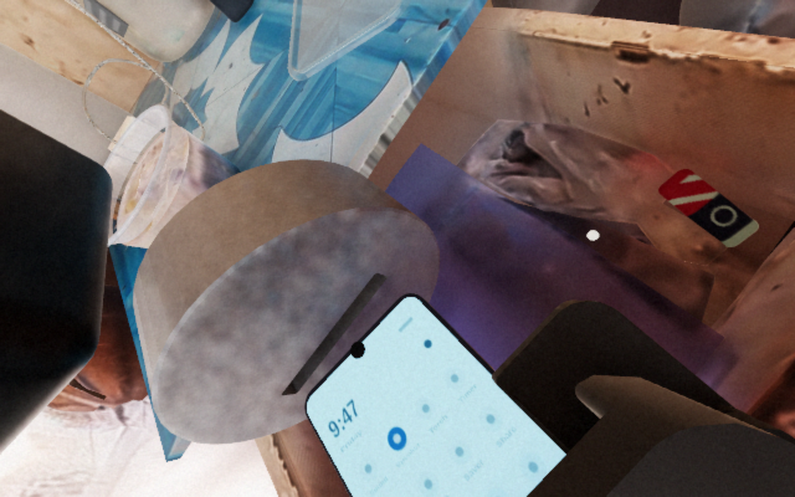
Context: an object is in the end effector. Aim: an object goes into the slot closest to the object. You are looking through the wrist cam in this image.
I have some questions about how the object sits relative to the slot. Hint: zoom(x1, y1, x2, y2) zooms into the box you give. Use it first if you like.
zoom(120, 77, 540, 497)
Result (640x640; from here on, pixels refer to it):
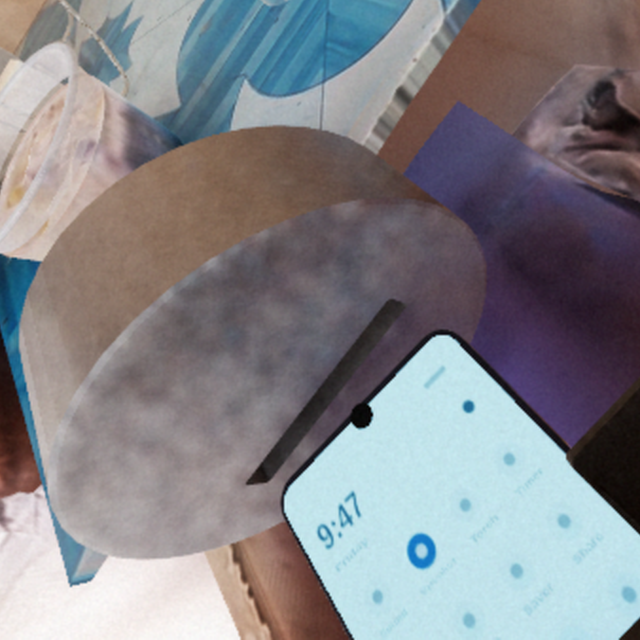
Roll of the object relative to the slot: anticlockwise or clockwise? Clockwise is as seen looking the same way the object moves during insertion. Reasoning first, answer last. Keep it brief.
Across its leading end, its midline runs from [286, 486] to [437, 329]
Matched to the slot, that would run from [296, 484] to [431, 326]
So it's rolled about 8° clockwise
Final answer: Clockwise
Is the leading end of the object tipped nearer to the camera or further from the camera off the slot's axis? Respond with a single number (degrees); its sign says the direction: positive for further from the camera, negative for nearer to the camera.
-4
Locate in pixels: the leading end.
[361, 407]
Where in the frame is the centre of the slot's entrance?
[325, 395]
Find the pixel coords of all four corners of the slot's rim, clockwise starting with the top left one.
[389, 297], [407, 304], [268, 482], [243, 485]
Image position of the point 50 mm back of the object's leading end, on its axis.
[476, 562]
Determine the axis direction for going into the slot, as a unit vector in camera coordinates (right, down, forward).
[-0.61, -0.55, 0.57]
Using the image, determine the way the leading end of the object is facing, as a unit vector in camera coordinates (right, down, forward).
[-0.62, -0.59, 0.51]
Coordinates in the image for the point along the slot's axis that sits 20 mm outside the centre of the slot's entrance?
[361, 446]
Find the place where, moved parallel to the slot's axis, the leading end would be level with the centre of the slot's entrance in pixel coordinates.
[344, 384]
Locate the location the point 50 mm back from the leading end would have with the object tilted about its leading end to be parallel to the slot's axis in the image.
[476, 561]
